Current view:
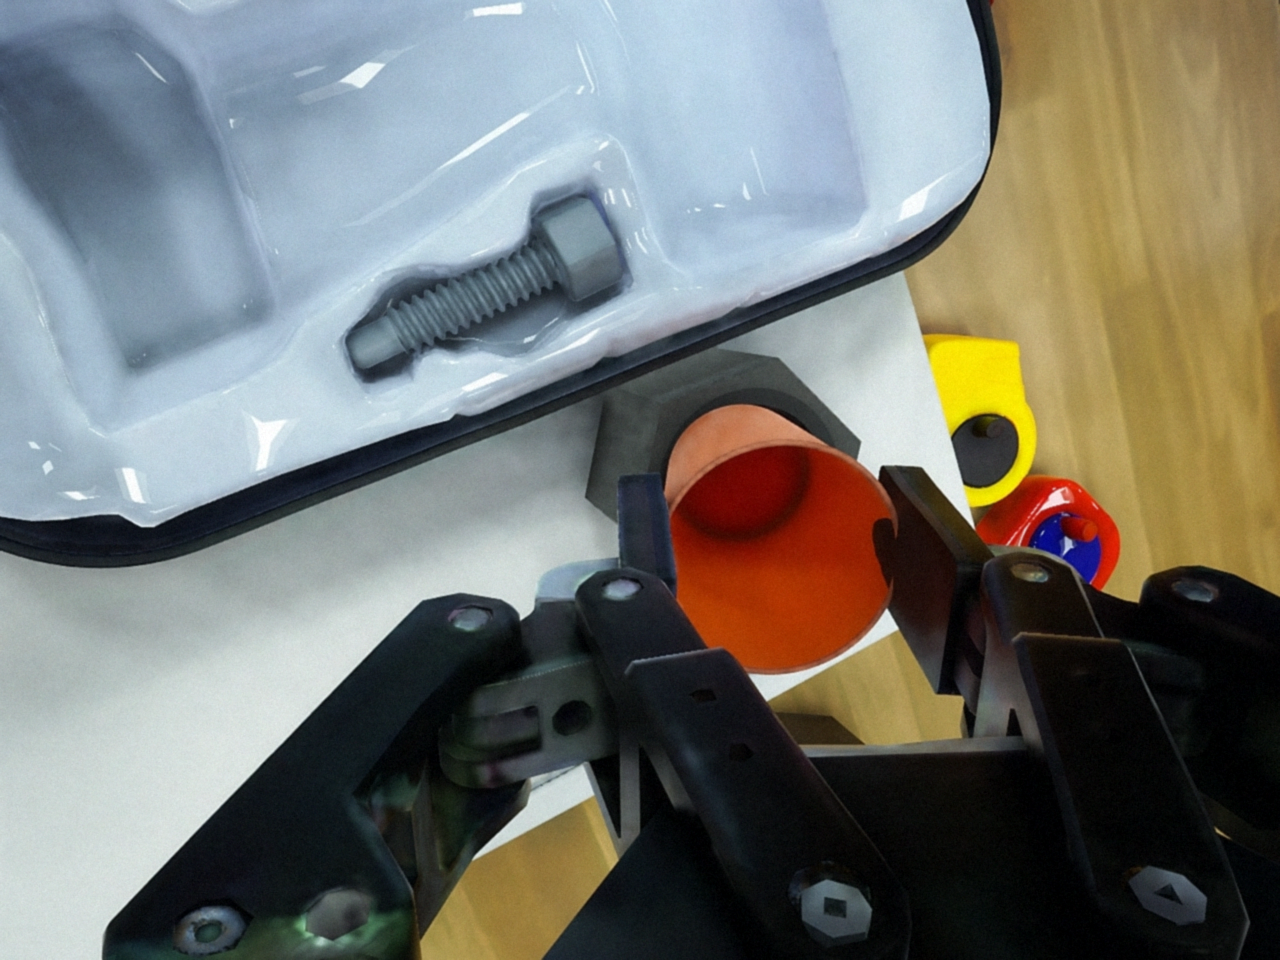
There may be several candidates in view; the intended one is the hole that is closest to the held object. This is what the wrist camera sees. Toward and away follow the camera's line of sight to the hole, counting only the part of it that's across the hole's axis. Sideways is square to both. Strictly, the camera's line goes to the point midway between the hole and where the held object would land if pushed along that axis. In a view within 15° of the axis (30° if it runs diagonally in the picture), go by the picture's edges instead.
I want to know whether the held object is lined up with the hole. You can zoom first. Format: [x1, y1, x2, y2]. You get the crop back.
[590, 220, 1070, 700]
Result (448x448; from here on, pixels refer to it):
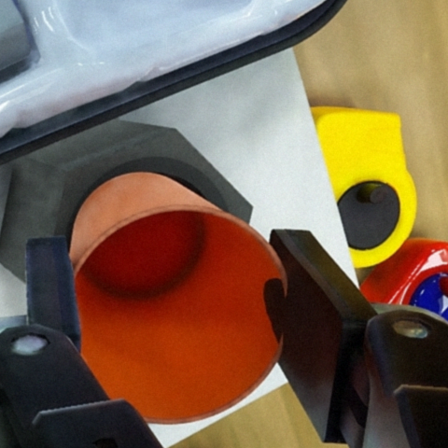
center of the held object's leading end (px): (137, 235)
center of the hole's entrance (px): (150, 249)
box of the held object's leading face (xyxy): [71, 170, 203, 297]
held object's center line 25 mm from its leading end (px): (154, 270)
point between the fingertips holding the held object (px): (162, 280)
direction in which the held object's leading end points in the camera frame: [-0.04, -0.29, 0.96]
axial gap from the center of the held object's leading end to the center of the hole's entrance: 6.8 mm
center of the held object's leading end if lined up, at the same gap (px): (162, 254)
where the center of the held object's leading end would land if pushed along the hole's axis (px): (126, 230)

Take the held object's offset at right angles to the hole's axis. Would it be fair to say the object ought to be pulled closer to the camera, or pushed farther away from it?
pushed

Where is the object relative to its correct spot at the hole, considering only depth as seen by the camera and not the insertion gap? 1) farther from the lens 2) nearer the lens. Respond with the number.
2

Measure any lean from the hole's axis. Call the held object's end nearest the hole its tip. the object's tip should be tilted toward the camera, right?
yes

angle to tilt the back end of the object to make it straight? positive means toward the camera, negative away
-11.5°

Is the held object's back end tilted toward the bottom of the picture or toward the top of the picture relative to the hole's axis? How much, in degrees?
11.6° down

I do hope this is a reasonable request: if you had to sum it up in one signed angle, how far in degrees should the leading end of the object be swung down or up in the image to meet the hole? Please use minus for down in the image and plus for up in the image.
-11.6°

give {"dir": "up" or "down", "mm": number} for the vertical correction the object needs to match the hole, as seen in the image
{"dir": "down", "mm": 1.7}
